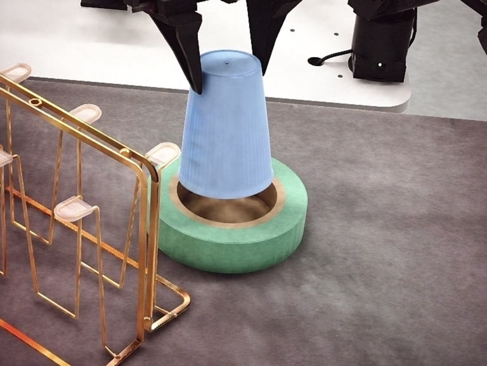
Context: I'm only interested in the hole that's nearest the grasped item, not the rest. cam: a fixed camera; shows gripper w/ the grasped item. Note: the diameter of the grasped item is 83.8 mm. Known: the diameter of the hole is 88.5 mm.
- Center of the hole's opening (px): [227, 191]
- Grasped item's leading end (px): [225, 174]
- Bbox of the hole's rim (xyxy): [177, 162, 277, 223]
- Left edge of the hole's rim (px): [176, 186]
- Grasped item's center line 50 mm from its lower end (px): [226, 123]
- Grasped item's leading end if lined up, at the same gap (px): [228, 177]
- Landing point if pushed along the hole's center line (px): [224, 189]
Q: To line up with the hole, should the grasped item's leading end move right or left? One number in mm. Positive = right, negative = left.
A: 3
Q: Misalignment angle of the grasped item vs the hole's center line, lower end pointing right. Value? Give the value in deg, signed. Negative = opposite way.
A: 4
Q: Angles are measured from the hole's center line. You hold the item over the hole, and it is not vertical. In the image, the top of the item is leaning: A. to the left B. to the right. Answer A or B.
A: A
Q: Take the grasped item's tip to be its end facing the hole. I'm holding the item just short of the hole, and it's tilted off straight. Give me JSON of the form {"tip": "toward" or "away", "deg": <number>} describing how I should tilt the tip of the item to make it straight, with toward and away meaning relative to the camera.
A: {"tip": "away", "deg": 6}
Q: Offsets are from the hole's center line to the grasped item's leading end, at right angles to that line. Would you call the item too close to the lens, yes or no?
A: No
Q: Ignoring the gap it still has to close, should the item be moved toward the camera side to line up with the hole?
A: Yes
